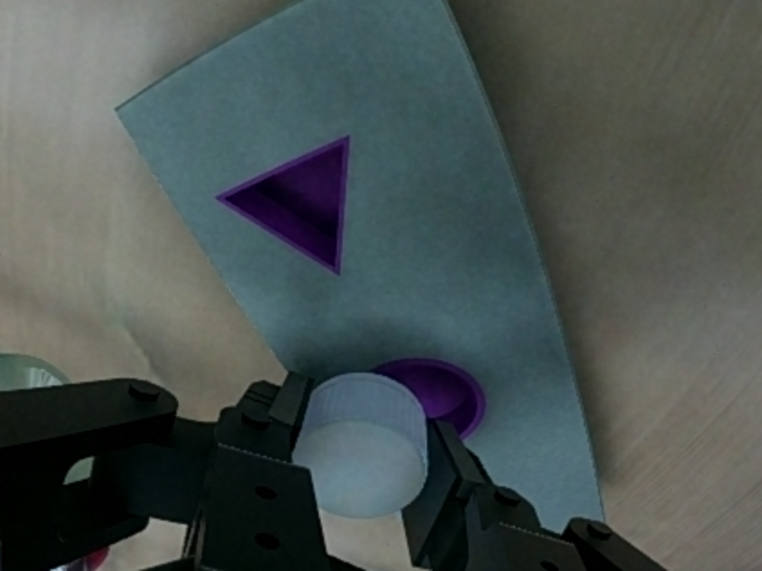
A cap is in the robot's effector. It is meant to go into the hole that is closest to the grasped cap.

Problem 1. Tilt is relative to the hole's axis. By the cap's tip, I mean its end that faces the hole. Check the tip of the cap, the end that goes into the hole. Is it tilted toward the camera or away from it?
Away from it
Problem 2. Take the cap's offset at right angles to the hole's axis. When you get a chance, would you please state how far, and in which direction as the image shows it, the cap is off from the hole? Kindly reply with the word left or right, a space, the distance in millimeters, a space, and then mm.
left 13.2 mm
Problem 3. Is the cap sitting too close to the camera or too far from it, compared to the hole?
Too close
